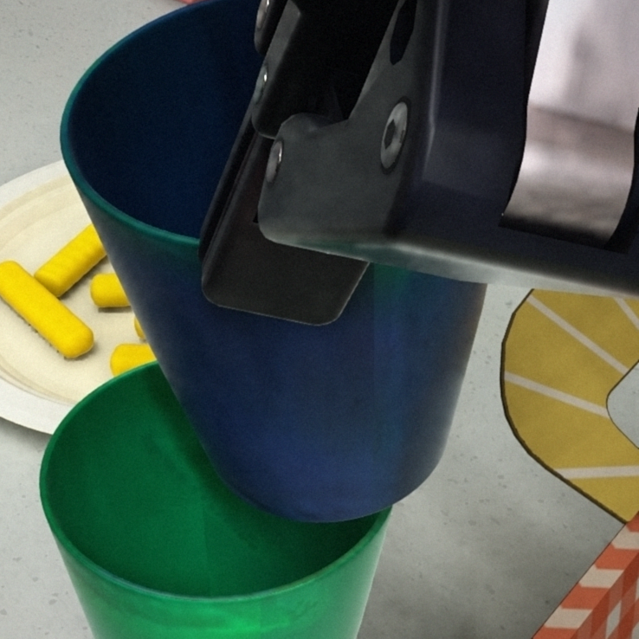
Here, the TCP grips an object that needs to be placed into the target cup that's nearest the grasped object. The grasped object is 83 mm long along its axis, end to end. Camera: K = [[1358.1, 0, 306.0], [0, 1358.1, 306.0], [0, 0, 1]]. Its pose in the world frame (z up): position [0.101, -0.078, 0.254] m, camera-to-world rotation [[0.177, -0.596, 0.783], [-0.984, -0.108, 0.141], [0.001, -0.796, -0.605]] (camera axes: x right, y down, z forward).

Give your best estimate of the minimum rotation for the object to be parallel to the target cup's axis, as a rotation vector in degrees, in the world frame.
[4, 6, 0]
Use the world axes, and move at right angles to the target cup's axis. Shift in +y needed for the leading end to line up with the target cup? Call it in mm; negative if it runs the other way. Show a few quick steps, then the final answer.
Move right ≈ -23.2 mm, along [0.21, -0.98, 0.00]
Move away from the camera ≈ 5.0 mm, along [0.98, 0.21, 0.00]
y: -23.2 × -0.98 + 5.0 × 0.21 = 23.8 mm
=> 23.8
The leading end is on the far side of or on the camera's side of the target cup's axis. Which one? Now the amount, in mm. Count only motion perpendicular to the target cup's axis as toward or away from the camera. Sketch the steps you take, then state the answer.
Leading end at (327, 427), target cup at (220, 461)
Gap along the axis ≈ 14.1 mm
Pushed straight in, it lands at (326, 475)
Its miss has a component of 16.2 px towards the camera
Scale that way ≈ 3.21 px/mm
Offset = 16.2 / 3.21 = 5.0 mm
=> 5.0 mm to the camera's side
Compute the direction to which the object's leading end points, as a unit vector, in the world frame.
[0.11, -0.07, -0.99]
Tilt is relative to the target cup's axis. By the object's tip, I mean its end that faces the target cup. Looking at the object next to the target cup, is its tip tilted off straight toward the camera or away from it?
Its tip is tilted off away from the camera.
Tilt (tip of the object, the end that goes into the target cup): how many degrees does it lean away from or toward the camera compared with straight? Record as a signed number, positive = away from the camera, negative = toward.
5°
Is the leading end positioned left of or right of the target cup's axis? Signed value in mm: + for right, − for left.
23.2
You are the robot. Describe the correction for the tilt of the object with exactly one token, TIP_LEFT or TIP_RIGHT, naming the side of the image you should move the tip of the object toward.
TIP_LEFT
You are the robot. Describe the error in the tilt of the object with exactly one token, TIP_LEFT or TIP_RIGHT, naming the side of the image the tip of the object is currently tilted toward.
TIP_RIGHT
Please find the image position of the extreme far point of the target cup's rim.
(222, 352)
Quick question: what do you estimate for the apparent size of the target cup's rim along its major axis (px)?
347
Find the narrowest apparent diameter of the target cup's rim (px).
240
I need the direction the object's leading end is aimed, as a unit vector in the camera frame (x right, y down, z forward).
[0.09, 0.73, 0.68]
